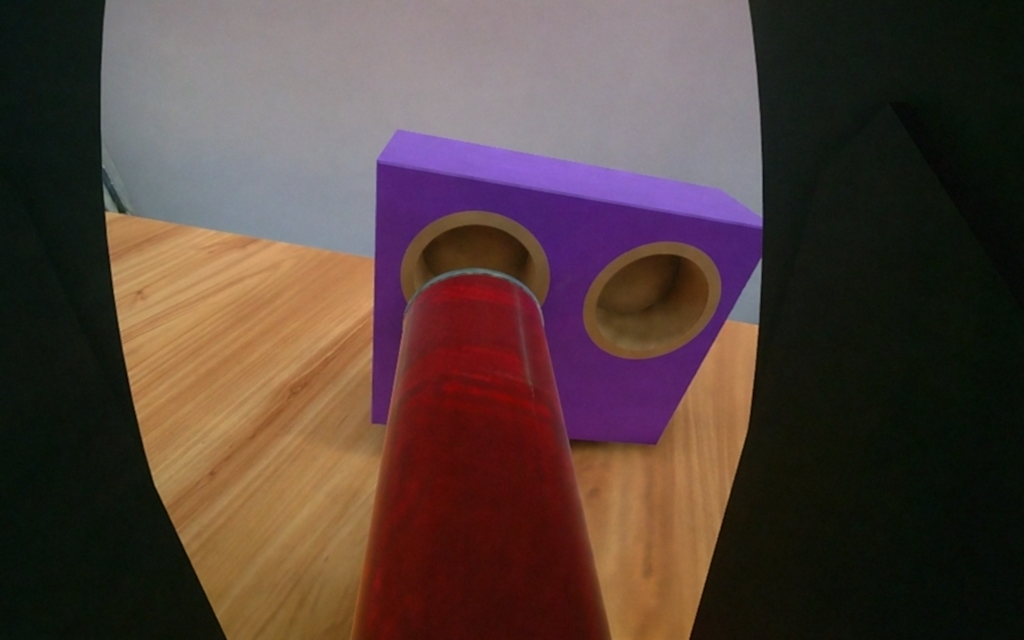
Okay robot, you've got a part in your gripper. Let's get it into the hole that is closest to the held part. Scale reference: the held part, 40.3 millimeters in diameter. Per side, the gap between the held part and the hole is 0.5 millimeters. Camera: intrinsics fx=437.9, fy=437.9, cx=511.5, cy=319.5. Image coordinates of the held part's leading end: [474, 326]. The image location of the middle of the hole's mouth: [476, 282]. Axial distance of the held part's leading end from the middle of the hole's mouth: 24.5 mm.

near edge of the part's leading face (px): [473, 267]
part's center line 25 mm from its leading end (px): [475, 390]
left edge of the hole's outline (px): [414, 282]
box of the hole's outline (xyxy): [413, 224, 536, 331]
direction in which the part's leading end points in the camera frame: [-0.08, -0.62, 0.78]
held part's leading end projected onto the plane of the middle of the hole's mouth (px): [474, 284]
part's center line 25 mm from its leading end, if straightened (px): [474, 385]
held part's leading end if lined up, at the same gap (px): [476, 324]
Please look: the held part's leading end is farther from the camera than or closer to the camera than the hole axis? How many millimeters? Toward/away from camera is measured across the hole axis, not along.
0.9 mm farther
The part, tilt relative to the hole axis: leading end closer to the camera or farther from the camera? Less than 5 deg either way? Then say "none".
none
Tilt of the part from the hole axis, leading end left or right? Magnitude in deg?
1 deg left
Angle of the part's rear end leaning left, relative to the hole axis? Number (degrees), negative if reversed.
-1
